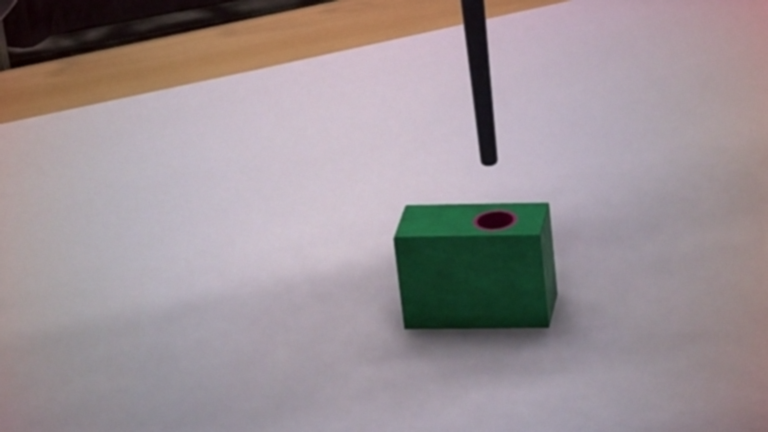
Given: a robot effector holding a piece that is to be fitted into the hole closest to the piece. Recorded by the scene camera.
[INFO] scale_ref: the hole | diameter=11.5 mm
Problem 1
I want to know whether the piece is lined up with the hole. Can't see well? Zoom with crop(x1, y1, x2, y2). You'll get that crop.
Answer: crop(380, 80, 610, 310)
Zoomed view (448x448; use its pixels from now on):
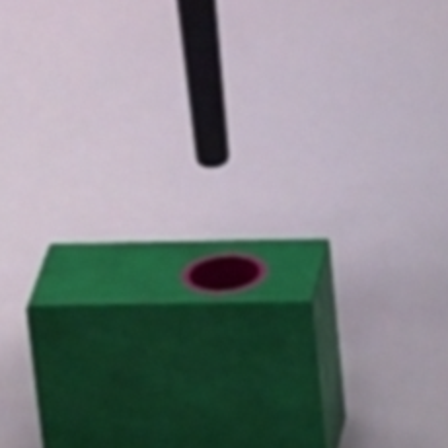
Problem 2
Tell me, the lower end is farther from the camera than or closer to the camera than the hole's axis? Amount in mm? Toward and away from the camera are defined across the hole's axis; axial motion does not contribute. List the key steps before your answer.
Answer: Lower end at (213, 163), hole at (224, 273)
Gap along the axis ≈ 22.4 mm
Pushed straight in, it lands at (226, 288)
Its miss has a component of 15.1 px closer to the camera
Scale that way ≈ 2.83 px/mm
Offset = 15.1 / 2.83 = 5.3 mm
Answer: Closer, 5.3 mm
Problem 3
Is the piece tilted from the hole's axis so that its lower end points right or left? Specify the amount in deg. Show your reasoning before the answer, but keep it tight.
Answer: Lower end at (213, 163)
20 mm back along its center line: (201, 50)
If it were straight, that would be at (201, 49)
The difference has a component of 0.2 px left
At about 6.36 px/mm, that's 0.2 / 6.36 = 0.0 mm
Its upper end leans asin(0.0 / 20) = 0° that way
Answer: 0 deg
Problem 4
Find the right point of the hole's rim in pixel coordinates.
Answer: (260, 269)
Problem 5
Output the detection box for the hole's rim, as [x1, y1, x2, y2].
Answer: [188, 257, 259, 290]
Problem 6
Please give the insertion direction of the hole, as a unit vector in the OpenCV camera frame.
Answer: [0.11, 0.89, 0.45]
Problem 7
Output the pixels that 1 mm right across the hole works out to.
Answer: 6.2
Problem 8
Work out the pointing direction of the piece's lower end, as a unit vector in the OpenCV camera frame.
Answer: [0.11, 0.88, 0.46]
